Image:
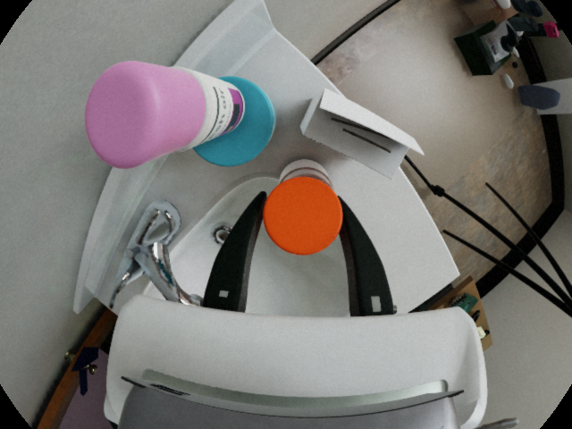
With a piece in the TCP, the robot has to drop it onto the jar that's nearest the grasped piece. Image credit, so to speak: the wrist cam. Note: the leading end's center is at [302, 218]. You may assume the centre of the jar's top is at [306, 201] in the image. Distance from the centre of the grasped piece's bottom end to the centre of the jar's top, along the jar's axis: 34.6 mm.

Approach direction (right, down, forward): [0.03, -0.44, 0.90]
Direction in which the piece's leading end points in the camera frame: [0.04, 0.21, 0.98]
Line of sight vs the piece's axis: 11°
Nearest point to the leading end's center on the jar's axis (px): [308, 218]
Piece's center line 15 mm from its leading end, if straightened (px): [302, 228]
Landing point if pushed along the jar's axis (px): [301, 201]
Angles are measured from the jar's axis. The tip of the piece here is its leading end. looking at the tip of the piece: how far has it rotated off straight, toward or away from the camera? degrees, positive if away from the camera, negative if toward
+38°
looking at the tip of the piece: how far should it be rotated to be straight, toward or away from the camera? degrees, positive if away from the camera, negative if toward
-38°
